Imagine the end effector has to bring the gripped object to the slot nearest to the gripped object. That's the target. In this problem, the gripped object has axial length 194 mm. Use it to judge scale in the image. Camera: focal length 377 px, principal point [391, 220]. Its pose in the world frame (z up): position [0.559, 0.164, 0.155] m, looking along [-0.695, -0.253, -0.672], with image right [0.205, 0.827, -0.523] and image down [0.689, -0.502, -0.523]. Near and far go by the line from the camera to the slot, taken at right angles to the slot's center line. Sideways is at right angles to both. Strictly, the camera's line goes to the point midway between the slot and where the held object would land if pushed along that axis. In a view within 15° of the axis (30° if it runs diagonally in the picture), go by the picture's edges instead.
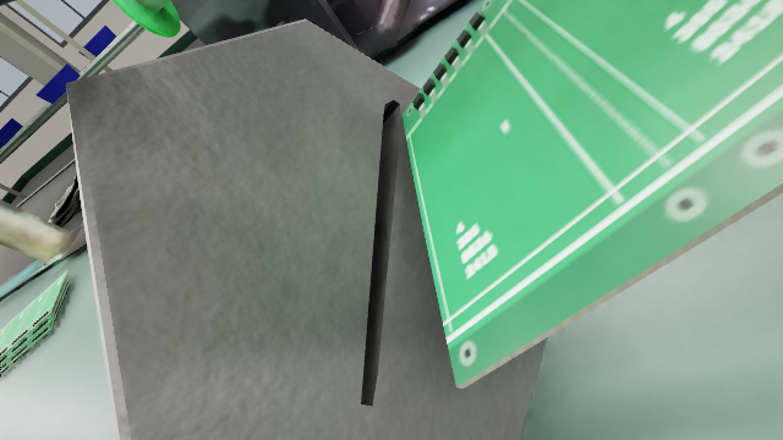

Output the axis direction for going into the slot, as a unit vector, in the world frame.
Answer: [-0.30, -0.85, -0.44]
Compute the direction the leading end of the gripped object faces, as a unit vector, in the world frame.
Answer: [-0.05, -0.91, -0.41]
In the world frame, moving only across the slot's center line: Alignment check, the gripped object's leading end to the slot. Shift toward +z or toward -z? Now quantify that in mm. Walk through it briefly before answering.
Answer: Move toward the bottom of the picture ≈ -3.1 mm, along [0.66, 0.15, -0.74]
Move further from the camera ≈ 0.3 mm, along [-0.69, 0.51, -0.51]
z: -3.1 × -0.74 + 0.3 × -0.51 = 2.1 mm
Final answer: +z, 2.1 mm
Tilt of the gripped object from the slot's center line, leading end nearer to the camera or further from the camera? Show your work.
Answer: If it were straight, the gripped object would be seen about 49° from end-on
It's seen about 62° from end-on
Its rear end leans 62 - 49 = 13° further from the camera, so its leading end points nearer to the camera
Final answer: Nearer
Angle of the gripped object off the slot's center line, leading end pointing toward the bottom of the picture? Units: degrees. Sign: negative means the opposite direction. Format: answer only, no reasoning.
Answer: 8
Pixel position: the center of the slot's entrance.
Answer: [386, 214]
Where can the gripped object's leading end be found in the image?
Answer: [421, 202]
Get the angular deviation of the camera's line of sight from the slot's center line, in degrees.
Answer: 44 deg
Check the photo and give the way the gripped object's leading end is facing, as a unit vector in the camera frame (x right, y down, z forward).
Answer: [-0.55, 0.64, 0.54]
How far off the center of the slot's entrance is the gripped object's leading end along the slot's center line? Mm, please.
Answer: 11.1 mm
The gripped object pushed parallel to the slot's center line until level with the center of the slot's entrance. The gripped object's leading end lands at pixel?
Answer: [393, 224]
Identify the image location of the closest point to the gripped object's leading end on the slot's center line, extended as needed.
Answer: [412, 191]
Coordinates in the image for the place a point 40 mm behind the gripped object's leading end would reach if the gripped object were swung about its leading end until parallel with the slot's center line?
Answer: [588, 67]
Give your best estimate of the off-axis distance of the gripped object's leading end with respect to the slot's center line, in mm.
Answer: 3.1 mm
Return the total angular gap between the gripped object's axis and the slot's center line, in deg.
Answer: 15 deg
